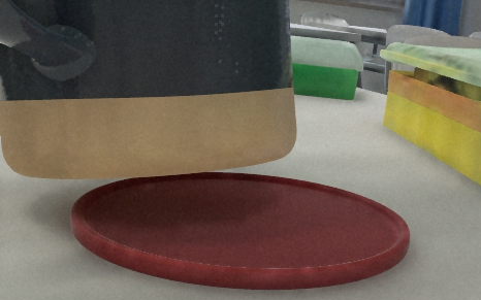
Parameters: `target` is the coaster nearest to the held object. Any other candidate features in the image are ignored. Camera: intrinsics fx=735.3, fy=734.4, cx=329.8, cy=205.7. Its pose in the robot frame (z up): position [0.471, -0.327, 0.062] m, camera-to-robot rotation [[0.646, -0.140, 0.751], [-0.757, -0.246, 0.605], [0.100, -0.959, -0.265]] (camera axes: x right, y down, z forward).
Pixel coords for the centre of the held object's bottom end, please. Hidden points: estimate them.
(157, 162)
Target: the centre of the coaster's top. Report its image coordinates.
(246, 211)
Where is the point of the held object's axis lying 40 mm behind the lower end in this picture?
(145, 15)
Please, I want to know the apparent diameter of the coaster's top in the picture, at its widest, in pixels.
340 px
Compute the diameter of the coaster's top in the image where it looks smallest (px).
97 px
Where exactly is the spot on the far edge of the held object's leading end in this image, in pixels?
(167, 152)
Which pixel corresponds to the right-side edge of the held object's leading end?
(290, 154)
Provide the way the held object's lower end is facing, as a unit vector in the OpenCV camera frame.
[0.05, 0.99, 0.16]
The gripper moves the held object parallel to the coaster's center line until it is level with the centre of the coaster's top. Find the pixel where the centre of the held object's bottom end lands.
(156, 195)
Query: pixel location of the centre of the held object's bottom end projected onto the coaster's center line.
(248, 178)
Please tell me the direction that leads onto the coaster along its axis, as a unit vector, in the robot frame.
[0.00, 0.00, -1.00]
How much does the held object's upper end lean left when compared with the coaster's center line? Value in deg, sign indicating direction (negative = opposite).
7
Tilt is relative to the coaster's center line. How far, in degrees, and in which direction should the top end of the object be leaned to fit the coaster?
7° to the right
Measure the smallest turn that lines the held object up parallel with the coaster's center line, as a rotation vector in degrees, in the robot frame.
[10, 1, 0]
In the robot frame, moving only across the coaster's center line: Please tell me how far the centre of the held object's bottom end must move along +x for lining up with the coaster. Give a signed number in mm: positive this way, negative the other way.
11.3
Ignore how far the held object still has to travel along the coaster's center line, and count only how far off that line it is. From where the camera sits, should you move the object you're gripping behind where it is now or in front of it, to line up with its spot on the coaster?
In front
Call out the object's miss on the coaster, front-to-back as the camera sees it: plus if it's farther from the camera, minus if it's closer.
+11.2 mm
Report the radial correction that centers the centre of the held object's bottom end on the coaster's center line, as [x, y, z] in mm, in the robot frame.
[11.3, -24.5, 0.0]
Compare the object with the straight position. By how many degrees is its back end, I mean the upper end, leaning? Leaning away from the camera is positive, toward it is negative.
+7°
